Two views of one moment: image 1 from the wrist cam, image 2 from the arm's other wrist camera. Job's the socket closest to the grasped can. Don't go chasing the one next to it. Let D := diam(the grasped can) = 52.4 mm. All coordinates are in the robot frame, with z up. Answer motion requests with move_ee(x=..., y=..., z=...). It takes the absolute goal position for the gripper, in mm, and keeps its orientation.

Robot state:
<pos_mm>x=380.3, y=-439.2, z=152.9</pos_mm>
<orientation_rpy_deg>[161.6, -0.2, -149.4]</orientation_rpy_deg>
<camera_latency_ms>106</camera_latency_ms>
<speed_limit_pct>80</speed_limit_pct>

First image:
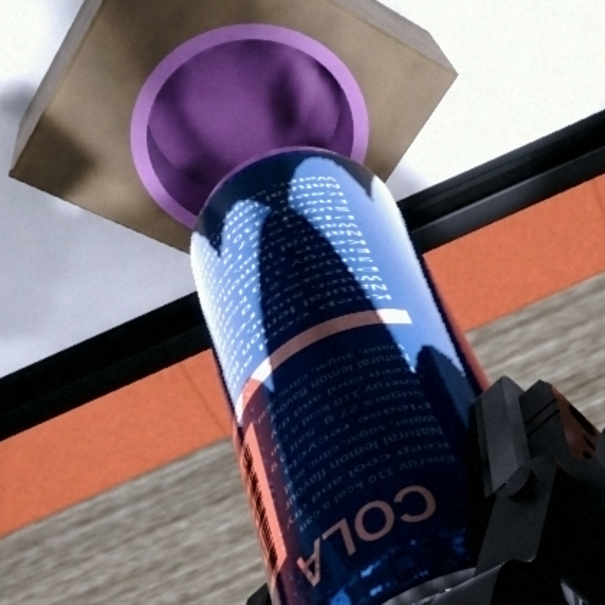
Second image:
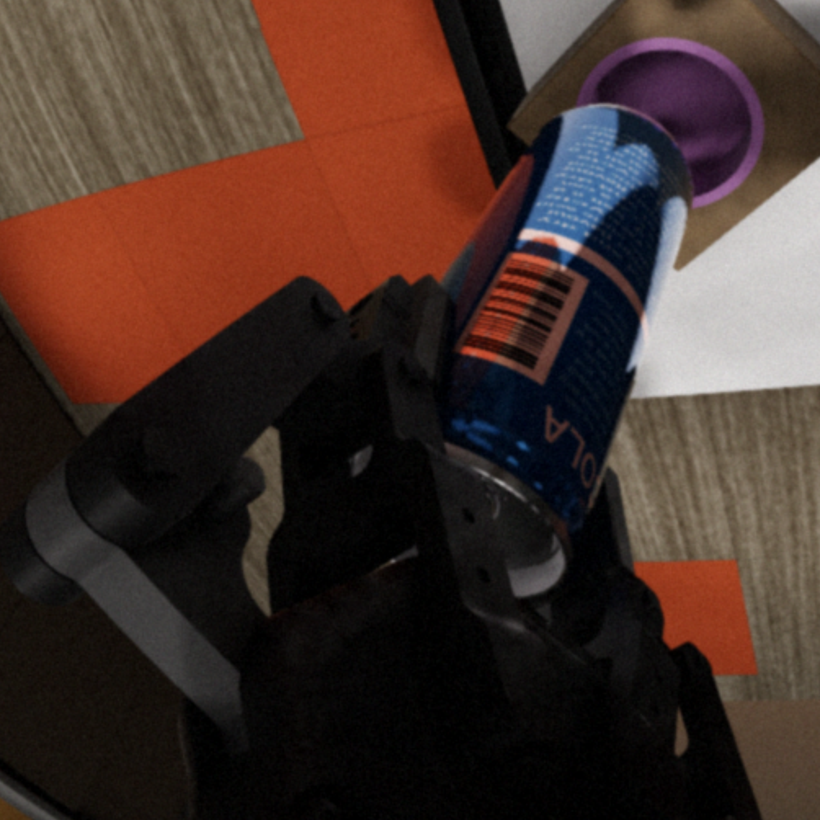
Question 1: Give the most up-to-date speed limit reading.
80%
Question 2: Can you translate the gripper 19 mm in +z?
move_ee(x=380.3, y=-439.2, z=171.9)
